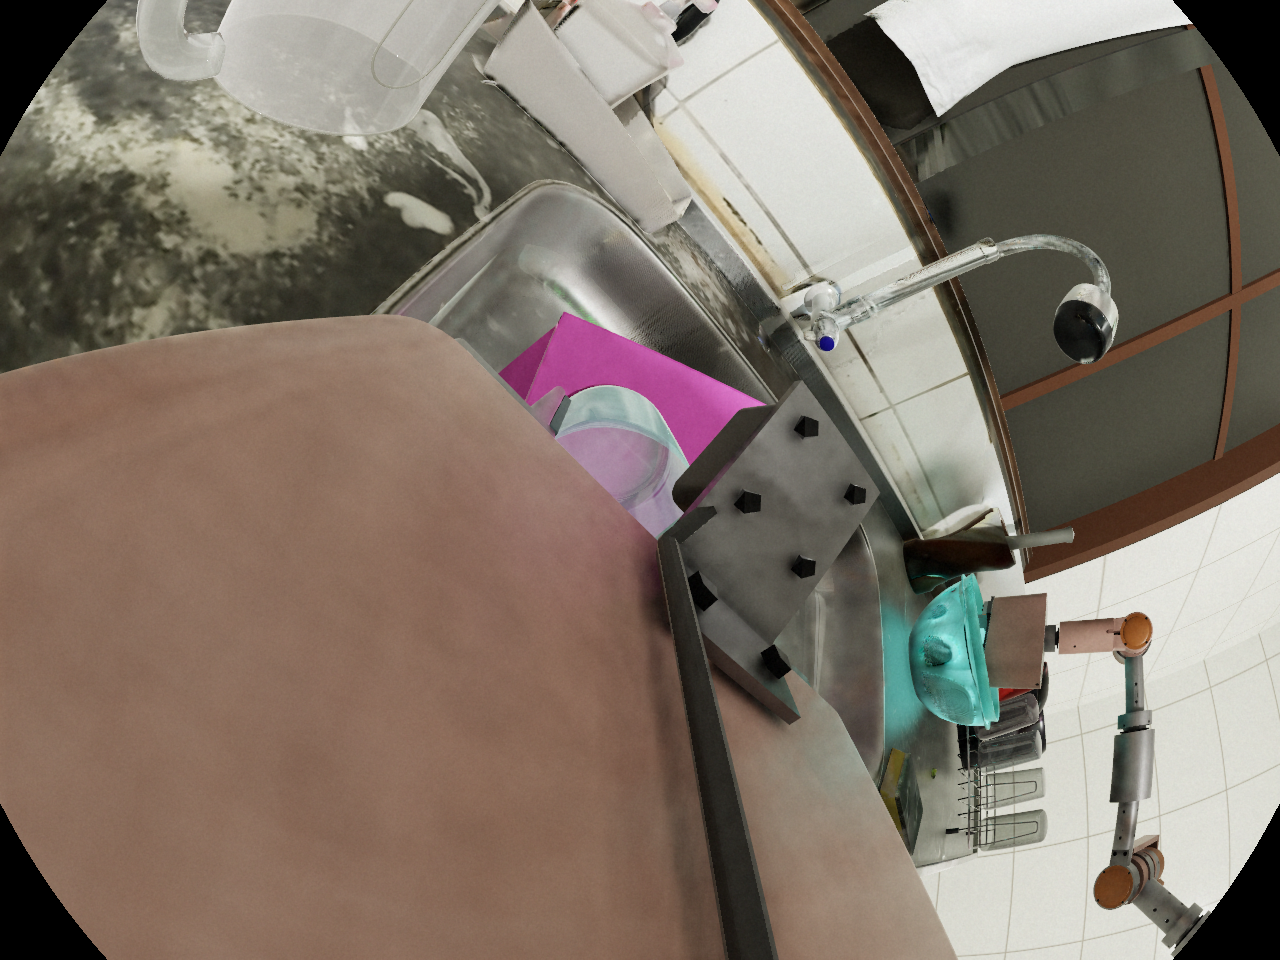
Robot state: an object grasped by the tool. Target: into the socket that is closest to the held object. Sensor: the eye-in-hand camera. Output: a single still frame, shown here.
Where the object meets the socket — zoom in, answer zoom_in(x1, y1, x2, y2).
zoom_in(460, 300, 760, 600)
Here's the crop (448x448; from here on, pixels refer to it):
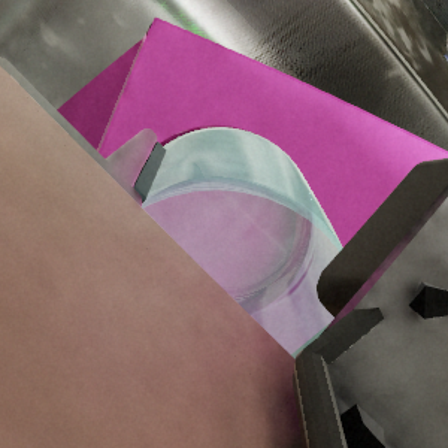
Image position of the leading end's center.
(220, 214)
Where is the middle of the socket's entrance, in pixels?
(217, 224)
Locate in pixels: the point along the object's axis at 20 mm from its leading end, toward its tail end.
(219, 239)
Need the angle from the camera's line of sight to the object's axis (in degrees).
18
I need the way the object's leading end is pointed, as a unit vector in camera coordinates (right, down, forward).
[-0.05, -0.38, 0.93]
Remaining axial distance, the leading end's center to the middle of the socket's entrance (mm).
Unclear from nearly end-on: roughly 2 to 24 mm. A side view would help.
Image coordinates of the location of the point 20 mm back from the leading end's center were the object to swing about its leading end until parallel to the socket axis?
(237, 218)
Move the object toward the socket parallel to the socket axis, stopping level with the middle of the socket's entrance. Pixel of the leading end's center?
(214, 213)
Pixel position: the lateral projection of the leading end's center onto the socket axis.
(224, 225)
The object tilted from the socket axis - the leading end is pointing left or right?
right
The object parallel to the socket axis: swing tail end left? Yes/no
no
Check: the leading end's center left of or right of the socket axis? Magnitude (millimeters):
1.0 mm left
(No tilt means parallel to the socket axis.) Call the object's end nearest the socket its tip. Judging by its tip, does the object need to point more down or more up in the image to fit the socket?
down
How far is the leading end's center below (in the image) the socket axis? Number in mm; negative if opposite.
-3.1
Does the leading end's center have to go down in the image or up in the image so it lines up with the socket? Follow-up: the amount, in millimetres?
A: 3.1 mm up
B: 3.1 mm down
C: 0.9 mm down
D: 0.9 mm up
B
